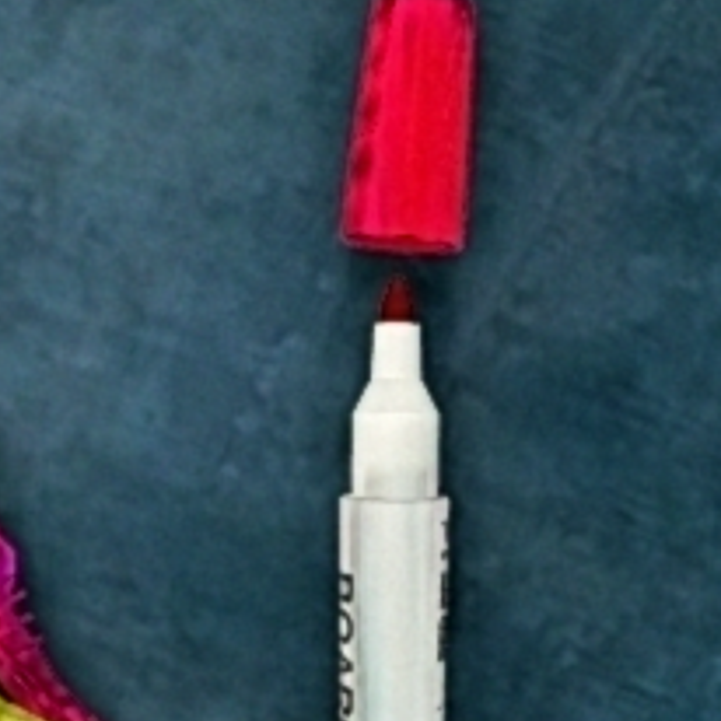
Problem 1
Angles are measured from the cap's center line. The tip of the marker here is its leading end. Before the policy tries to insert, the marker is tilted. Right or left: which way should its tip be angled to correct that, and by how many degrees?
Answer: Right, 4 degrees
